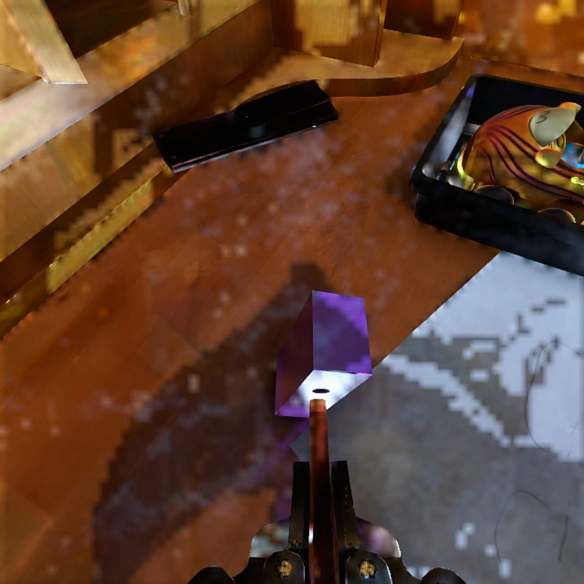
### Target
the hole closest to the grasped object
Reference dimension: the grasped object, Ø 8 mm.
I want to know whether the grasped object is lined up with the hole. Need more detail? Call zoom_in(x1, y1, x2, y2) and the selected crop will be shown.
zoom_in(280, 370, 380, 470)
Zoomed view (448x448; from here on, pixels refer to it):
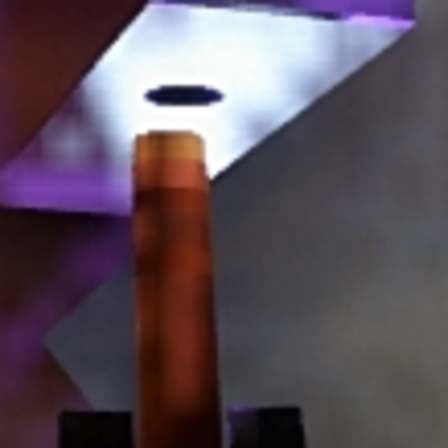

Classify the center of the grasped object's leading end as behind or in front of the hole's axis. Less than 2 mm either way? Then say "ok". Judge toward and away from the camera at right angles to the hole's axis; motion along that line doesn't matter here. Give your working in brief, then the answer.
Leading end at [169, 137], hole at [183, 96]
Gap along the axis ≈ 4.5 mm
Pushed straight in, it lands at [168, 94]
Its miss has a component of 1.5 px toward the viewer
Scale that way ≈ 2.74 px/mm
Offset = 1.5 / 2.74 = 0.5 mm
Answer: ok
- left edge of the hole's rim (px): [141, 96]
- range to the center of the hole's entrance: 17.1 cm
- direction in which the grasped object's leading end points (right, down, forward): [0.00, -0.85, 0.53]
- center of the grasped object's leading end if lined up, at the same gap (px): [184, 138]
